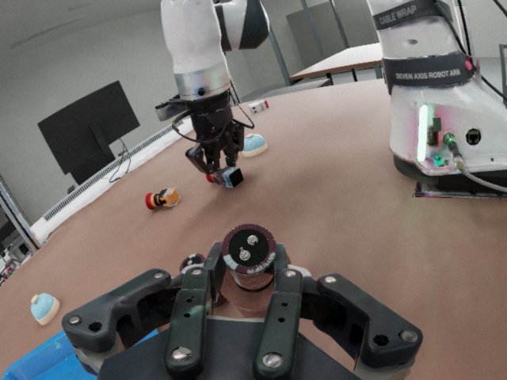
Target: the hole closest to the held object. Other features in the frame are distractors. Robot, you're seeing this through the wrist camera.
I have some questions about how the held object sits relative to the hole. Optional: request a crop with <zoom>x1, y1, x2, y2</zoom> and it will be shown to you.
<zoom>200, 210, 300, 310</zoom>
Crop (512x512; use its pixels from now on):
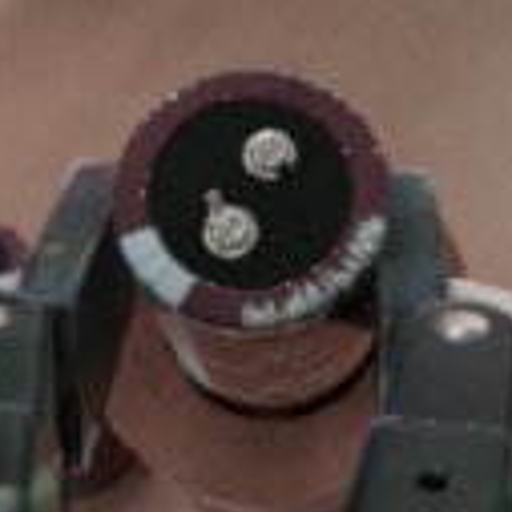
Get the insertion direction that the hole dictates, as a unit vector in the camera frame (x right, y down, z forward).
[0.04, 0.50, 0.87]
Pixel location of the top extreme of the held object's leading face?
(271, 202)
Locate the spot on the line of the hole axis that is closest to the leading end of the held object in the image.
(271, 304)
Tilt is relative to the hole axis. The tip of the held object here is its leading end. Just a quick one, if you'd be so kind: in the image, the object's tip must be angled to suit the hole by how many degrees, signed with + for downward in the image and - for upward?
-3°
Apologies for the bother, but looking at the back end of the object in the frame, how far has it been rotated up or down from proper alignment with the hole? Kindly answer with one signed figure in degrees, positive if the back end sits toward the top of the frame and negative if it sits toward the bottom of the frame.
+3°
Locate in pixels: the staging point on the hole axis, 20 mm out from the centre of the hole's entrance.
(267, 280)
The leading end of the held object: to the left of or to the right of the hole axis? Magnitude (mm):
0.0 mm
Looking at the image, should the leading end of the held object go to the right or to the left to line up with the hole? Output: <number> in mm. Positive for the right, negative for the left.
0.0
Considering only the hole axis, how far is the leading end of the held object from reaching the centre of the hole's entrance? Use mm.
Unclear from nearly end-on: probably 1 to 21 mm. A look from the side would help.
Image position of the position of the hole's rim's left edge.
(161, 311)
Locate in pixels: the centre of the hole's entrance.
(273, 311)
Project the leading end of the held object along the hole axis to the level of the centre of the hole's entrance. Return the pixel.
(272, 310)
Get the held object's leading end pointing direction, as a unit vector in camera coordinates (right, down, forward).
[0.05, 0.55, 0.83]
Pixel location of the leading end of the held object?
(271, 303)
